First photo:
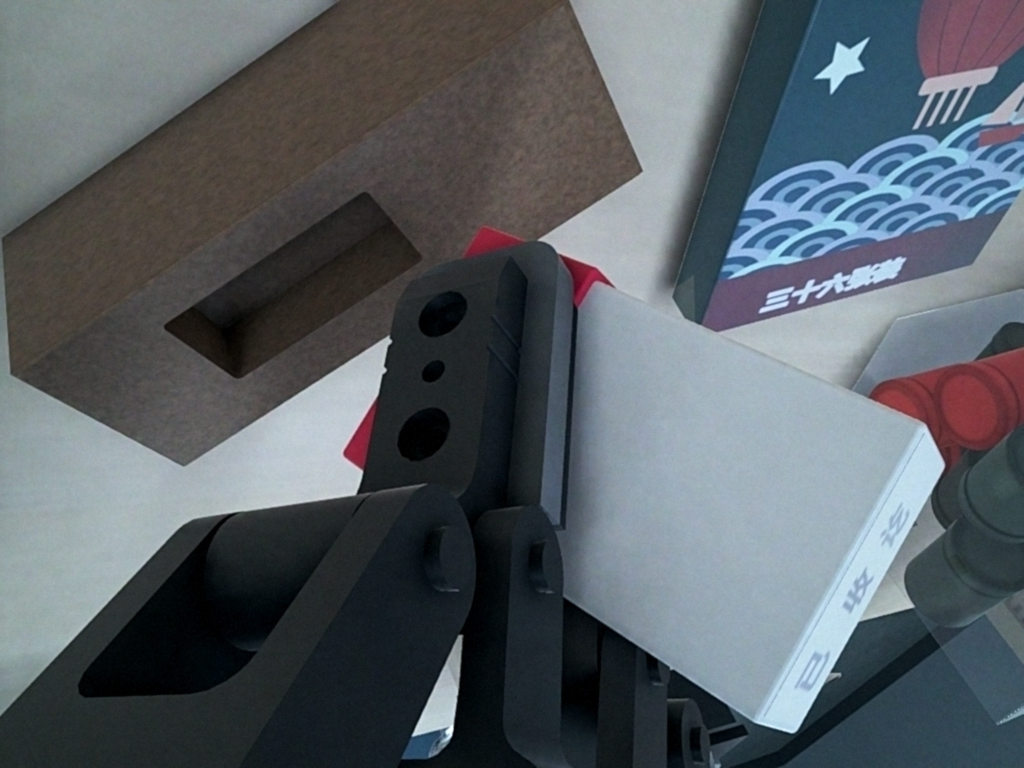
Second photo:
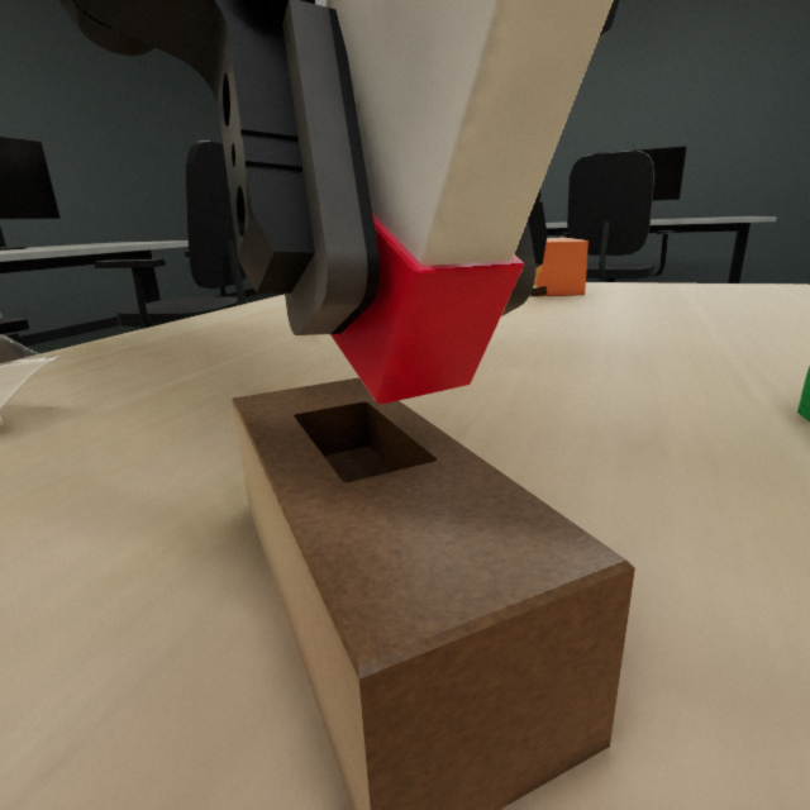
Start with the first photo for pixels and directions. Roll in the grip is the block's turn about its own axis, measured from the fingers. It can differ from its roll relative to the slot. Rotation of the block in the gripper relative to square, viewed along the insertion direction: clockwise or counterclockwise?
Counterclockwise
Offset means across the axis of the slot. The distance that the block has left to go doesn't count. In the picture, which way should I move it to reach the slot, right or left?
left
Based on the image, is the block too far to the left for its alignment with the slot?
No
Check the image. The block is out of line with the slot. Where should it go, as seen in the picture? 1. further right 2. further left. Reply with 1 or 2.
2
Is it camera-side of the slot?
Yes.
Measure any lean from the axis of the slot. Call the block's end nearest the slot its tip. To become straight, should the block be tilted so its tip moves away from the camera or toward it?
It should be tilted so its tip moves toward the camera.
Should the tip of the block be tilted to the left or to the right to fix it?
The tip should be tilted to the right.
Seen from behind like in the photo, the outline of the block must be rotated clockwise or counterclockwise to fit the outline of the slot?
clockwise
